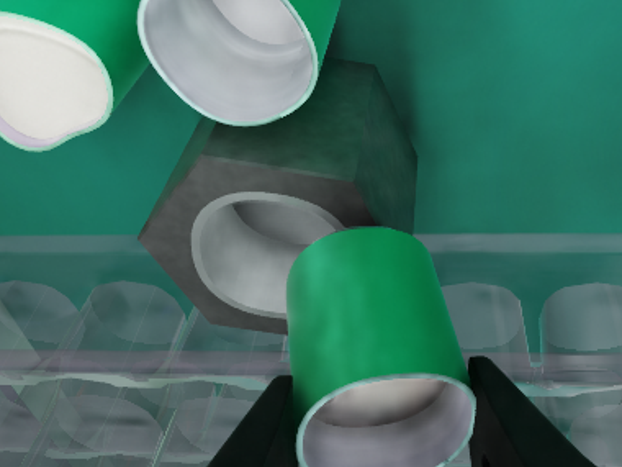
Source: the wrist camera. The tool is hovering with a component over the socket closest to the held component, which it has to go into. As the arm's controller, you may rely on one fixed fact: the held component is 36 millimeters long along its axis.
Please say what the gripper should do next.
Tilt the component's tail end 13° to the left and 4° further from the camera, pivoting on its leading end. Move the component 17 mm to the left and 5 mm further from the camera. Then guide it straight in.

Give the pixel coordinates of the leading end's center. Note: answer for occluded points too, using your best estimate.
(357, 271)

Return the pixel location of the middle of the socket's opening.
(273, 261)

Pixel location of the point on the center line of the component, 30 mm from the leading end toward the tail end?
(382, 405)

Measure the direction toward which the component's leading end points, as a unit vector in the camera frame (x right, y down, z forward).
[-0.17, -0.61, 0.77]

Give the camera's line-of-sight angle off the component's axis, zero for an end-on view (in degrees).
46°

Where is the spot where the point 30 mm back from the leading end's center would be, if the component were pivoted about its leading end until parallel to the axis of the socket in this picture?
(336, 409)

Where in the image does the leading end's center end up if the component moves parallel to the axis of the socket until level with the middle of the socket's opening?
(358, 261)
